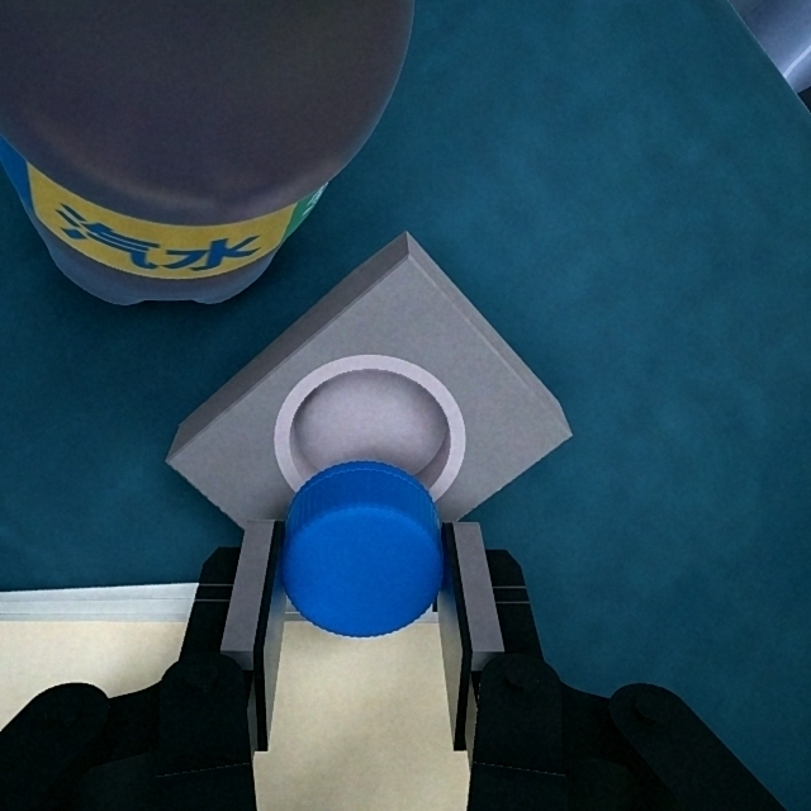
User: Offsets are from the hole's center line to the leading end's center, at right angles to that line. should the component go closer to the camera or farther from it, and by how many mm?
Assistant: closer to the camera, 17.0 mm
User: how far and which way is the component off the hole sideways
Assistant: 1.3 mm left
